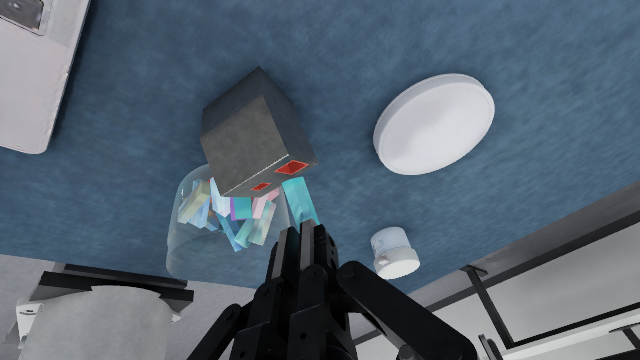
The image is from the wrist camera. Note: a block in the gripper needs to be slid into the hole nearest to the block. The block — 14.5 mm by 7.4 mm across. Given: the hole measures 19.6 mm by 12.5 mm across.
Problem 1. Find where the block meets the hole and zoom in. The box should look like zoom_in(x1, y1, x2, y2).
zoom_in(240, 140, 340, 240)
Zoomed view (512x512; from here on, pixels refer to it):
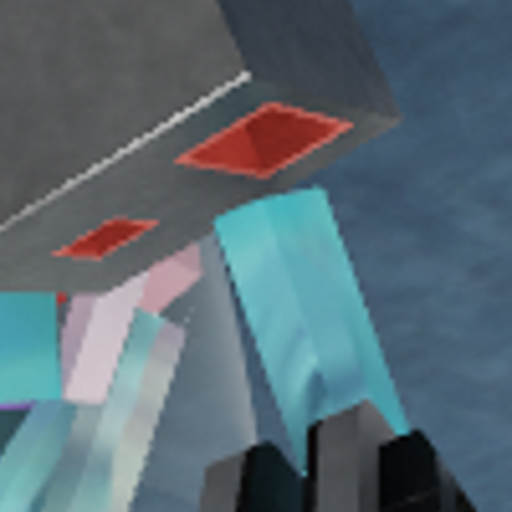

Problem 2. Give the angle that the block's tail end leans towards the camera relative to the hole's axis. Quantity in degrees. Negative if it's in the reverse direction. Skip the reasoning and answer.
-11

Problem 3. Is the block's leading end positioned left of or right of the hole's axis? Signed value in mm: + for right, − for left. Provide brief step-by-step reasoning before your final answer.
Leading end at (268,201), hole at (267,142)
Gap along the axis ≈ 7.8 mm
Pushed straight in, it lands at (243,144)
Its miss has a component of 22.8 px left
Scale that way ≈ 8.22 px/mm
Offset = 22.8 / 8.22 = 2.8 mm
Answer: -2.8
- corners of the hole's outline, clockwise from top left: (185,159), (270,107), (343,126), (265,173)
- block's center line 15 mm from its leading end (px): (310,319)
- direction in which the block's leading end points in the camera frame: [-0.34, -0.94, 0.05]
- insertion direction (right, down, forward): [-0.40, -0.88, 0.24]
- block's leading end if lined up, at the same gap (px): (291,198)
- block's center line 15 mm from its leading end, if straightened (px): (316,314)
